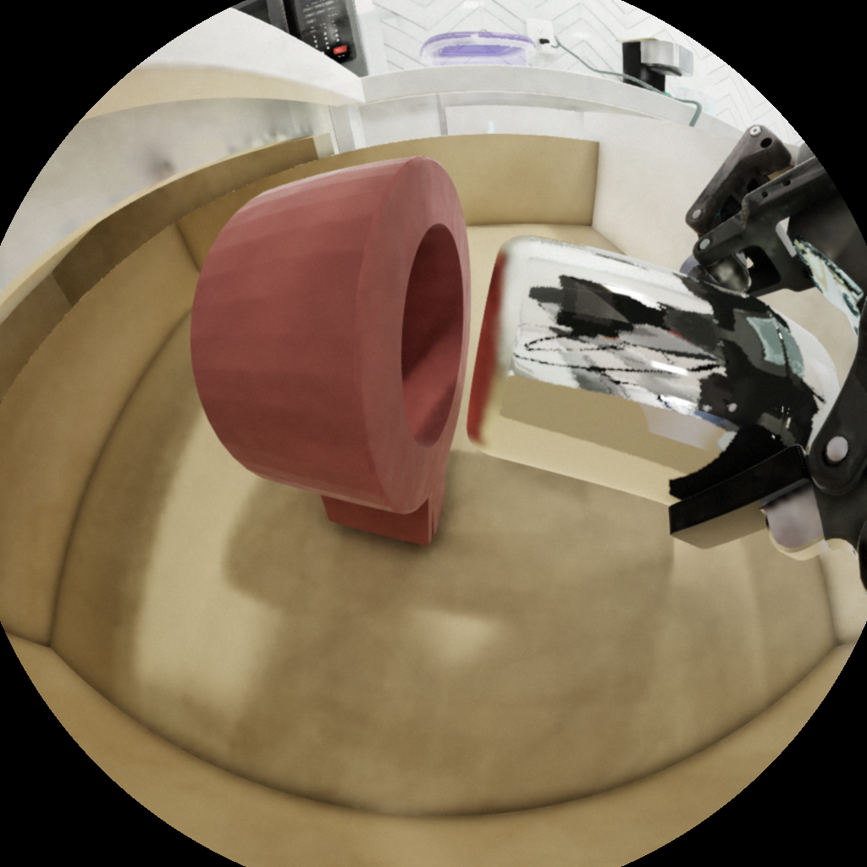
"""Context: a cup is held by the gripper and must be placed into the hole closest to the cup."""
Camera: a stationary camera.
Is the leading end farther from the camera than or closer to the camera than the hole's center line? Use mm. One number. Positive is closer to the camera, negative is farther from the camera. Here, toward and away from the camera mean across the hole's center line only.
-0.5
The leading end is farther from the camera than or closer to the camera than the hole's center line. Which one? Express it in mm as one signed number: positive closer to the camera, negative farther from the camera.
-0.5
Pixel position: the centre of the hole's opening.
(442, 336)
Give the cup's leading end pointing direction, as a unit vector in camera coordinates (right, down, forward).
[-0.96, -0.21, 0.16]
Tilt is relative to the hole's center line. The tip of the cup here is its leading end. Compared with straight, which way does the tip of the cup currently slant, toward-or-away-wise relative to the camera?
Toward the camera
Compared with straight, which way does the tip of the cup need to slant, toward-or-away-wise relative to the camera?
Away from the camera
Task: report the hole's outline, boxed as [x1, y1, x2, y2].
[401, 224, 463, 448]
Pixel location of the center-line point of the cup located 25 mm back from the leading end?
(578, 360)
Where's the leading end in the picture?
(486, 340)
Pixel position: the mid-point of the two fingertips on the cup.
(657, 431)
